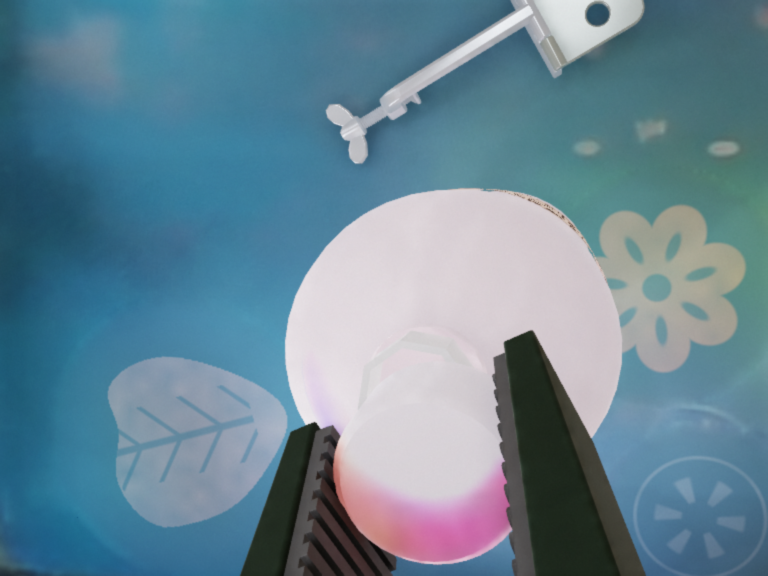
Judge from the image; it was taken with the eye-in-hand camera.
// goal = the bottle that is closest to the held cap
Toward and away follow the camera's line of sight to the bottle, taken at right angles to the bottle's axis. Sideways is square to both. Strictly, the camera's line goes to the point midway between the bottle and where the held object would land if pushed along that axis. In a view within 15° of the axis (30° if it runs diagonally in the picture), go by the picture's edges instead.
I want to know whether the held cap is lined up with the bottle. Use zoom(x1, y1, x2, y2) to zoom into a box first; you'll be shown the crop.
zoom(360, 256, 680, 576)
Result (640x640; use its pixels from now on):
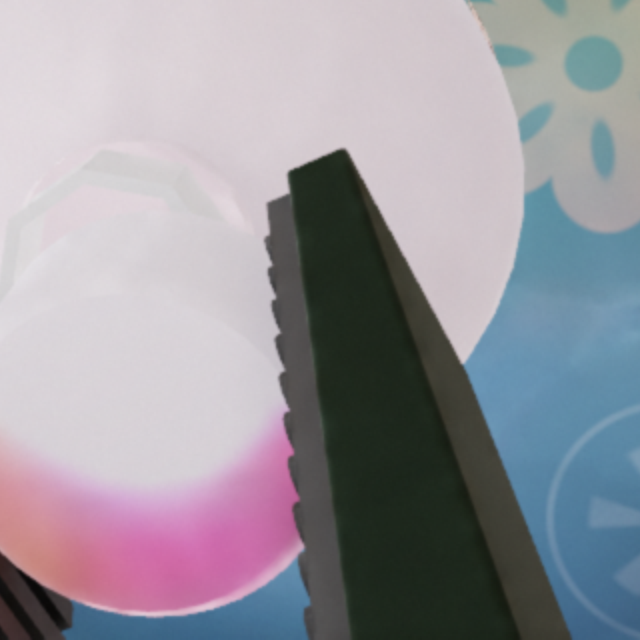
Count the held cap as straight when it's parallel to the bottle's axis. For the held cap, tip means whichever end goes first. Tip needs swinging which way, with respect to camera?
Away from the camera.
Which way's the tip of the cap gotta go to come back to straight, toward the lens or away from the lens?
Away
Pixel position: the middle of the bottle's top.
[109, 284]
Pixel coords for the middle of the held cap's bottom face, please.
[164, 372]
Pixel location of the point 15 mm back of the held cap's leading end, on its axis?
[134, 448]
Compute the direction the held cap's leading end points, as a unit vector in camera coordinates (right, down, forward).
[0.21, -0.18, 0.96]
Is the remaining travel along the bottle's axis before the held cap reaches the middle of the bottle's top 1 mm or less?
no
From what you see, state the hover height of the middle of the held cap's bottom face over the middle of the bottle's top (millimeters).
24.9 mm
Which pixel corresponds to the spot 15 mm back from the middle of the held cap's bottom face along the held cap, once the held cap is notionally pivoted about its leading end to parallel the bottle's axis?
[137, 433]
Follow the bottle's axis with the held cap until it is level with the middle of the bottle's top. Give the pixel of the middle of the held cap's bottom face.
[199, 296]
